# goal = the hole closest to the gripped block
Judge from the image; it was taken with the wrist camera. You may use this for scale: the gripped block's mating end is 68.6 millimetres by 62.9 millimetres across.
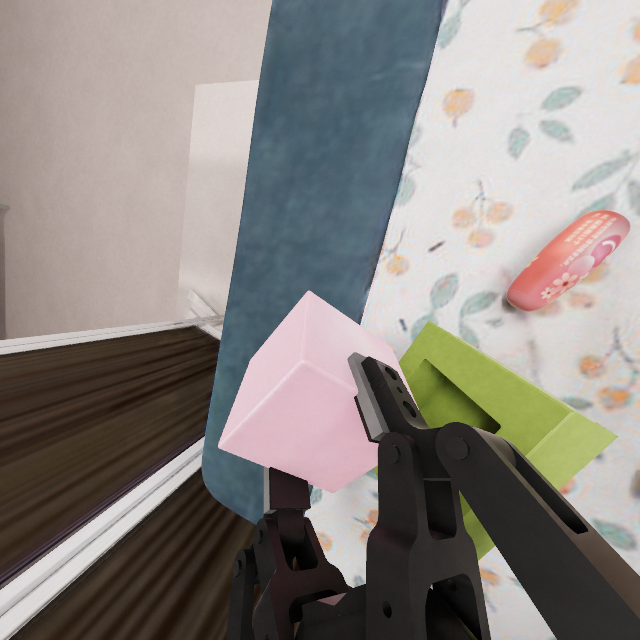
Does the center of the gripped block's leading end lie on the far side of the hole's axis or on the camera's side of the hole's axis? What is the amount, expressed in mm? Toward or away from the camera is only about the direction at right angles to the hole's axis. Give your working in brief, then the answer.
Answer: Leading end at (365, 414), hole at (421, 426)
Gap along the axis ≈ 39.7 mm
Pushed straight in, it lands at (412, 430)
Its miss has a component of 8.6 px away from the camera
Scale that way ≈ 1.27 px/mm
Offset = 8.6 / 1.27 = 6.8 mm
Answer: far side, 6.8 mm

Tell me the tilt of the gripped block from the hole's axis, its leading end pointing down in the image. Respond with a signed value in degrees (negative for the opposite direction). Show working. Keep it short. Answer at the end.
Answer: Leading end at (365, 414)
50 mm back along its center line: (298, 378)
If it were straight, that would be at (292, 389)
The difference has a component of 12.1 px up in the image
At about 1.91 px/mm, that's 12.1 / 1.91 = 6.3 mm
Its rear end leans asin(6.3 / 50) = 7° that way, so its leading end points down in the image
Answer: 7

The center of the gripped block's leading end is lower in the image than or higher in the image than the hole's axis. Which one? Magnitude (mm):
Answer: lower, 4.1 mm

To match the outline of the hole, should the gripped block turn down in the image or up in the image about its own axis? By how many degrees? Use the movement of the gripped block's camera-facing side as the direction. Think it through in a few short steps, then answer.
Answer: Across its leading end, its midline runs from (330, 441) to (407, 381)
Matched to the hole, that would run from (331, 451) to (402, 373)
So it's rolled about 12° down in the image
Answer: up, 12°

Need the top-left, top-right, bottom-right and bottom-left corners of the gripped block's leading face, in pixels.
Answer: (328, 403), (392, 347), (430, 433), (333, 494)

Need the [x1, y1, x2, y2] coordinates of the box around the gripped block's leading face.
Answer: [328, 347, 430, 494]

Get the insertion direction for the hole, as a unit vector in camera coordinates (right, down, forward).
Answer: [0.85, 0.41, 0.34]

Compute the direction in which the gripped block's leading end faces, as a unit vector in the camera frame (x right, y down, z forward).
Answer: [0.80, 0.52, 0.31]
